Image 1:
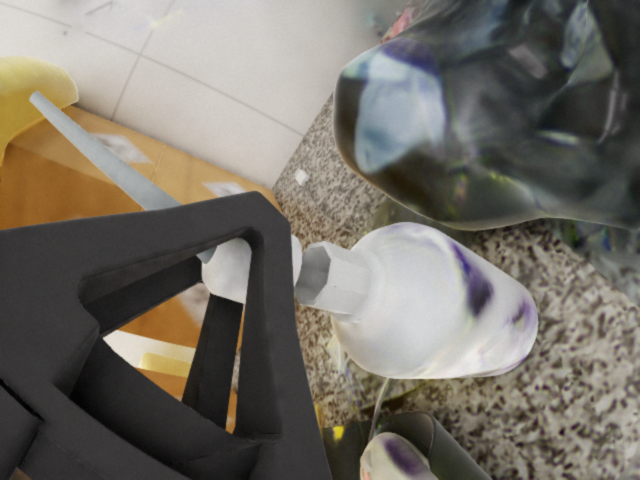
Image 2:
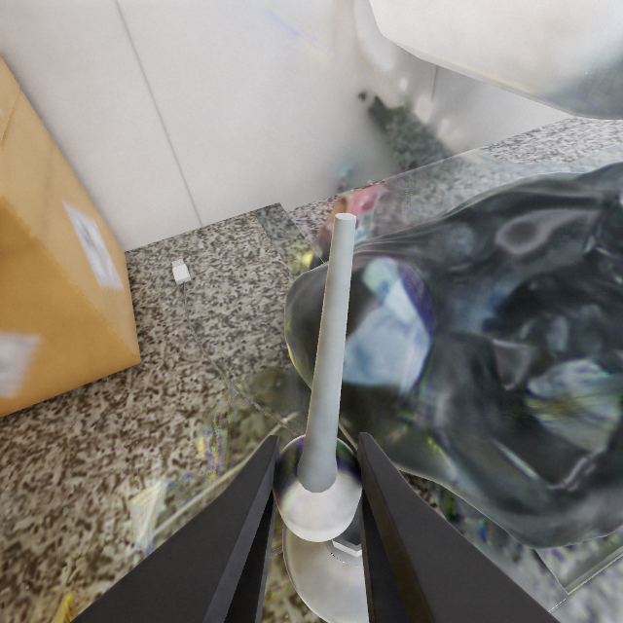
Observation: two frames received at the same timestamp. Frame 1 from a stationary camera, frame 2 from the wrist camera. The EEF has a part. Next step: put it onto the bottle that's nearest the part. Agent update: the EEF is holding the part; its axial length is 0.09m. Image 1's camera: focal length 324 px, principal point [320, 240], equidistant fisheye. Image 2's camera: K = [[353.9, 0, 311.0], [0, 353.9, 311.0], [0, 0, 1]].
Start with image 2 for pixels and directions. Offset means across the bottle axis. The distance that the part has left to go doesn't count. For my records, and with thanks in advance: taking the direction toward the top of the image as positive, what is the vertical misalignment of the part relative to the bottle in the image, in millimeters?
+4 mm

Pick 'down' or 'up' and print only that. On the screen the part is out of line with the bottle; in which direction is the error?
up

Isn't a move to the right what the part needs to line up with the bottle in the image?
Yes

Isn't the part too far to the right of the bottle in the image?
No

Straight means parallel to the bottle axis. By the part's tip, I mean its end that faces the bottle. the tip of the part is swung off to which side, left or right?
left
